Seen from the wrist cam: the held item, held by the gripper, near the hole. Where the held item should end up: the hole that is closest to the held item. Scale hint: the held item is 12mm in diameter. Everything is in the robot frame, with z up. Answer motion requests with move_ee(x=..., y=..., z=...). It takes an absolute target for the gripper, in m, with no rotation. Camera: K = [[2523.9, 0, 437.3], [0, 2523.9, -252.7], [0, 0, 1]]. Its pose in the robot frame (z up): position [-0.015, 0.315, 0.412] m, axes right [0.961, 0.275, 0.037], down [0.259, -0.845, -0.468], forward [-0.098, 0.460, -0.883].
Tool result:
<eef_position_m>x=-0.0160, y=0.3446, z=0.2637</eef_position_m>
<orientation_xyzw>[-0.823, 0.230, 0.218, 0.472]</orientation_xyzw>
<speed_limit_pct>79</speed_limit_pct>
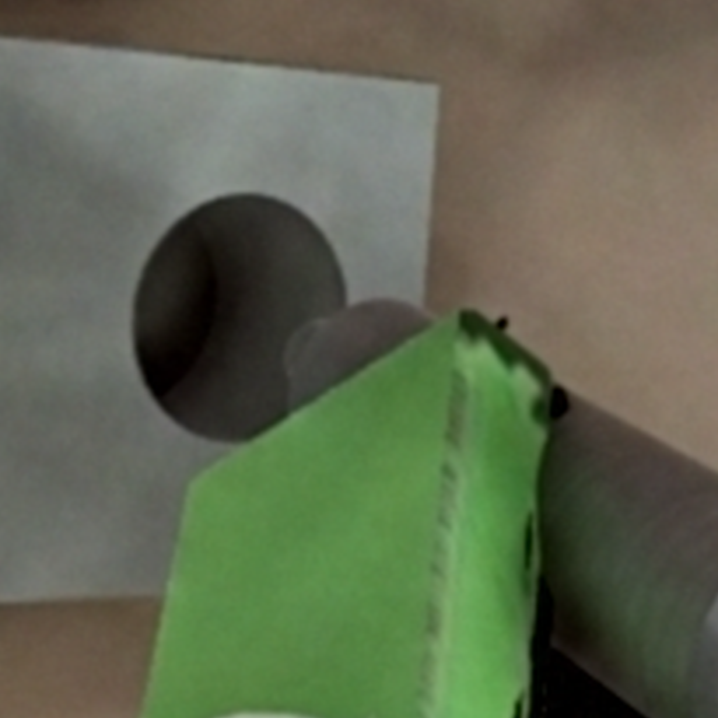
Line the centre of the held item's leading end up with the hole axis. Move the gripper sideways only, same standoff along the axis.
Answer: move_ee(x=-0.0144, y=0.3467, z=0.2629)
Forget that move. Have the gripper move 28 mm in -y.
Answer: move_ee(x=-0.0160, y=0.3166, z=0.2637)
